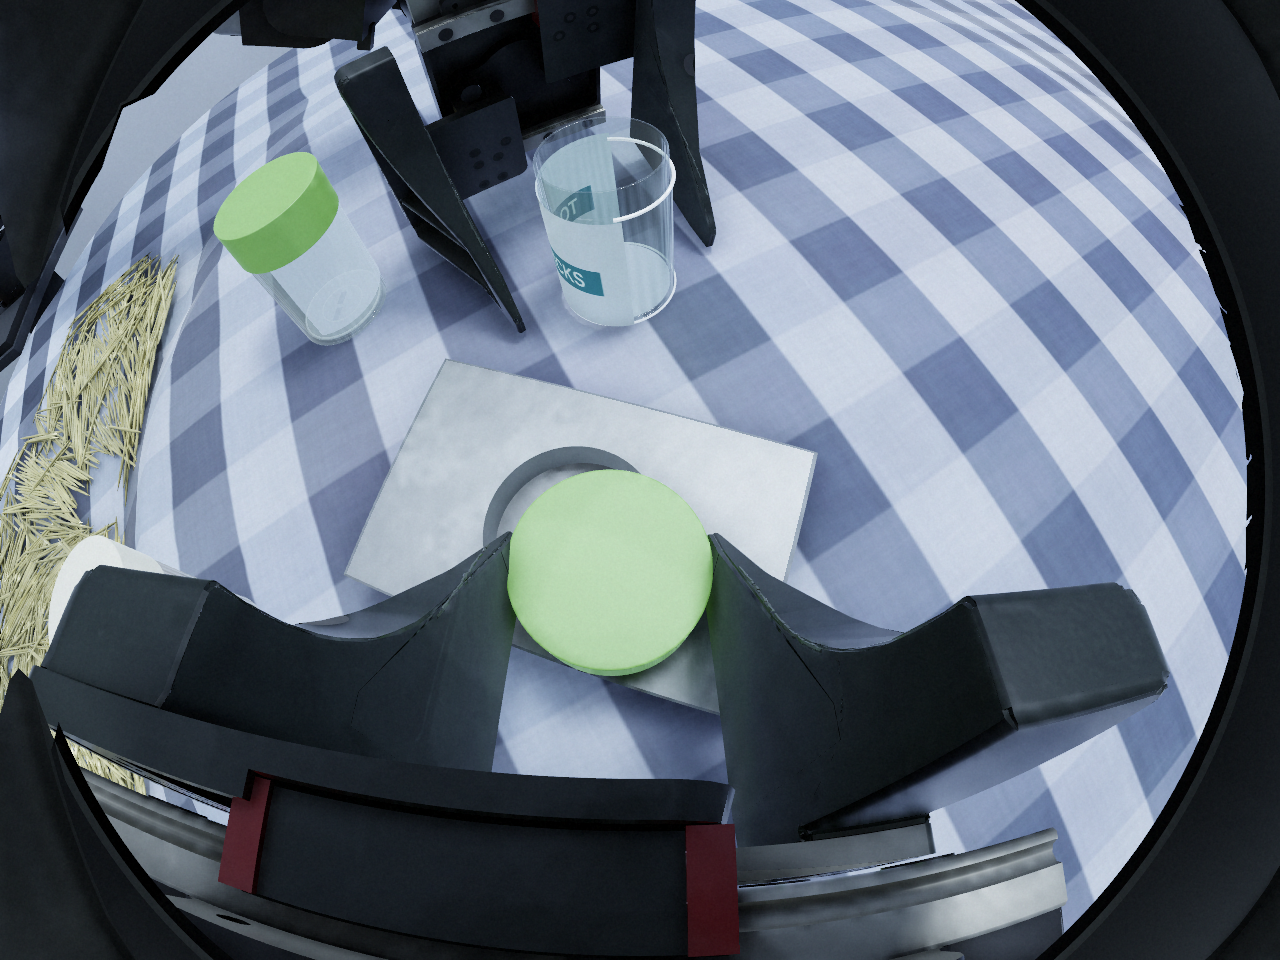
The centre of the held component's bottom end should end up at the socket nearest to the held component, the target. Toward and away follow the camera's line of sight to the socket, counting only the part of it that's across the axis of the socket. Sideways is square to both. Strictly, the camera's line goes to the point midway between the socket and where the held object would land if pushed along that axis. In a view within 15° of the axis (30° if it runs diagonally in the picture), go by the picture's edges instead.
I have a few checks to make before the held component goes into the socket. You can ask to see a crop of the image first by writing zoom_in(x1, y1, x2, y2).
zoom_in(300, 290, 870, 860)
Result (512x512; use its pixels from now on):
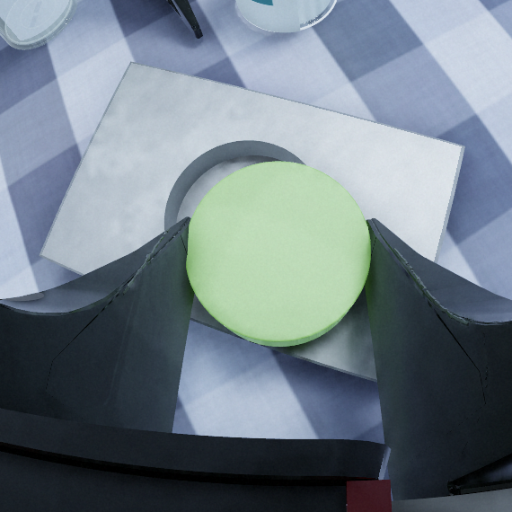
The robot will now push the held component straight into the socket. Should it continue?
No. Swing the held component's rear end 5° left, pivoting on its bottom. Move the held component 1.9 mm left and 21.9 mm farther from the camera. Then slide it straight in.
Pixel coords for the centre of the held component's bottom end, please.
[279, 264]
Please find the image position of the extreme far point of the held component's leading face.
[239, 198]
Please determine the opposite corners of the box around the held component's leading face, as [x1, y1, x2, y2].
[198, 188, 360, 346]
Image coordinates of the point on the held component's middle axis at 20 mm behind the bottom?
[277, 248]
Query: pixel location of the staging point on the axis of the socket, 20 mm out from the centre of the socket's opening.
[230, 195]
